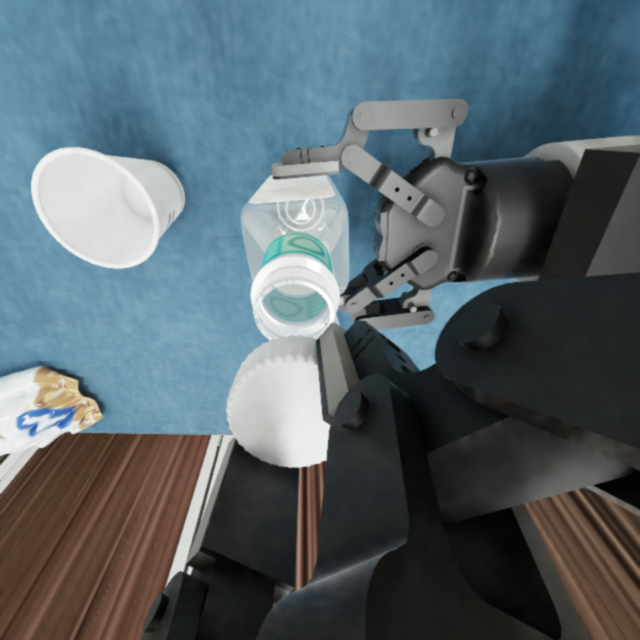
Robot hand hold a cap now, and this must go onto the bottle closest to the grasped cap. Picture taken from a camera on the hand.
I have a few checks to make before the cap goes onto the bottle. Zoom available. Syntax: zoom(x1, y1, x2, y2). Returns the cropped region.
zoom(190, 280, 410, 500)
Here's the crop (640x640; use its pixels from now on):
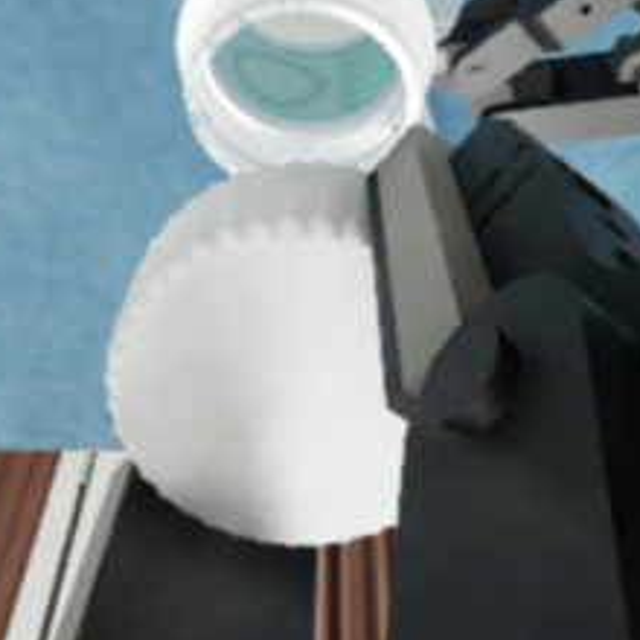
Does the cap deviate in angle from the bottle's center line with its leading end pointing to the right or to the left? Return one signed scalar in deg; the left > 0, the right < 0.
-1
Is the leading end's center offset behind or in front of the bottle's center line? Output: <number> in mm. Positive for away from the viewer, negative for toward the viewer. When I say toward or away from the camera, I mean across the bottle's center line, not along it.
8
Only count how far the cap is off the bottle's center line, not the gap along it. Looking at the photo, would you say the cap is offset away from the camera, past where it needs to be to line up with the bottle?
Yes
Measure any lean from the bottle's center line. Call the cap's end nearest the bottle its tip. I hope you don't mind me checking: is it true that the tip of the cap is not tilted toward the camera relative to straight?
Yes
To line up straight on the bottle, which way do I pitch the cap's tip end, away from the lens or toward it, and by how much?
Toward the lens, 13°
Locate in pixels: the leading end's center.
[309, 317]
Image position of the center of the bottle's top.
[304, 106]
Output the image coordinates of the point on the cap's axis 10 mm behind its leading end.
[305, 374]
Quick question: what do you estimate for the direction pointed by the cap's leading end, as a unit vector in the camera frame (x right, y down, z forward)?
[-0.04, -0.33, 0.94]
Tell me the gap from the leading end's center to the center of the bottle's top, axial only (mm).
30 mm
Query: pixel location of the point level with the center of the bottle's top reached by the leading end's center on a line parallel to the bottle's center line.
[315, 155]
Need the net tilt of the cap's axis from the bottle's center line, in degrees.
13°
